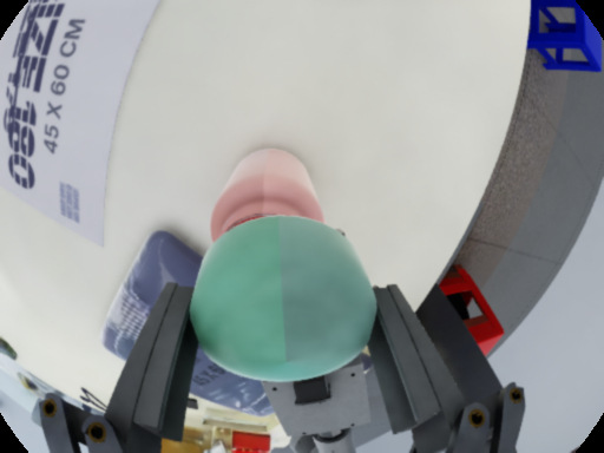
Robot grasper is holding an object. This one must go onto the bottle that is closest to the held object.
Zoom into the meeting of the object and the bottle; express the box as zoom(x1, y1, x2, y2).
zoom(160, 143, 470, 453)
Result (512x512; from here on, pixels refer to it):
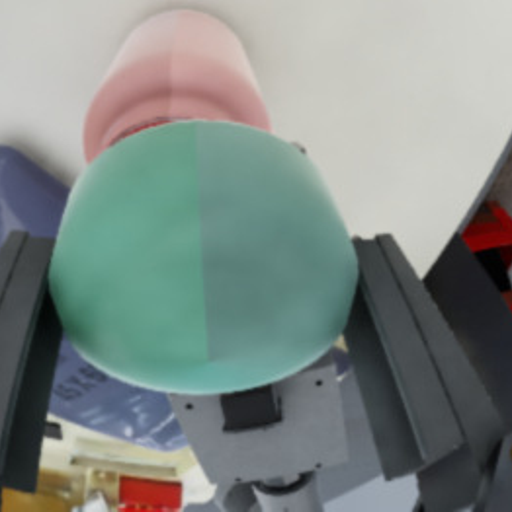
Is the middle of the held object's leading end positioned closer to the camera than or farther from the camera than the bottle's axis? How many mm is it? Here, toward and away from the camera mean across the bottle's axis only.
6.7 mm closer
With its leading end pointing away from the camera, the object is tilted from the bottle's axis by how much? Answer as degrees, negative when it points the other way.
0
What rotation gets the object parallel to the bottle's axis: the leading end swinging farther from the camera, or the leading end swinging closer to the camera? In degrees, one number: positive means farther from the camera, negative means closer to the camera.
0
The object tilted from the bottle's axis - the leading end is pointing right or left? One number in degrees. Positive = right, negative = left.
0
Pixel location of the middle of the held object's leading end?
(201, 231)
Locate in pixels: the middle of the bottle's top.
(174, 182)
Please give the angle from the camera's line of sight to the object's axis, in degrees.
42
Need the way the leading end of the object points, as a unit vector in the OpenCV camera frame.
[-0.10, -0.49, 0.87]
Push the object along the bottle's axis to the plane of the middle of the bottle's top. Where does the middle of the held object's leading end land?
(198, 166)
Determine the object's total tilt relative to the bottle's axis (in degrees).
0
